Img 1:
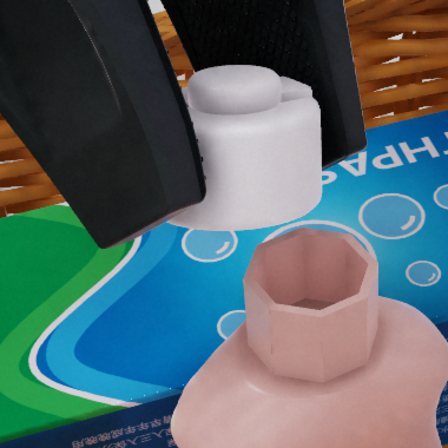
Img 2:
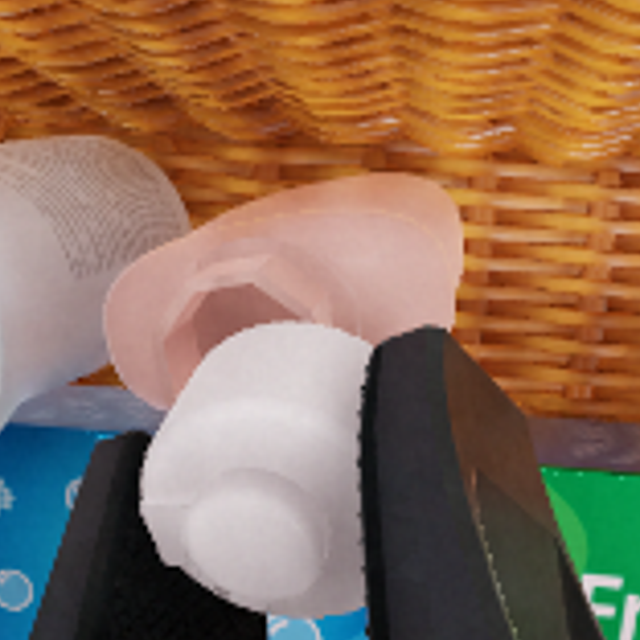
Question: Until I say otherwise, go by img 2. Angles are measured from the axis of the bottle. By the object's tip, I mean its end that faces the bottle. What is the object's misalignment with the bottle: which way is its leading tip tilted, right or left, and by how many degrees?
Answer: Right, 7 degrees

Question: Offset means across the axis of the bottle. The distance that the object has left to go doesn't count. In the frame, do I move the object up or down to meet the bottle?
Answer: up

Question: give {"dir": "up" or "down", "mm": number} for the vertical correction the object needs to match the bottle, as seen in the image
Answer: {"dir": "up", "mm": 3.7}

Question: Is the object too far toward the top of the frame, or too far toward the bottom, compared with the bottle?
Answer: Too far toward the bottom

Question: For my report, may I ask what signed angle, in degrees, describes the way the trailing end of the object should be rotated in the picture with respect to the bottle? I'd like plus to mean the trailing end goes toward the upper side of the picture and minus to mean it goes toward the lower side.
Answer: +19°

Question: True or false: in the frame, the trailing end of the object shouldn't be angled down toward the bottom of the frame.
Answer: True

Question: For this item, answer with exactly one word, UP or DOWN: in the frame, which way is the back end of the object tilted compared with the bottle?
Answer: DOWN

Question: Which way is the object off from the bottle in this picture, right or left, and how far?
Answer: Right, 10.0 mm
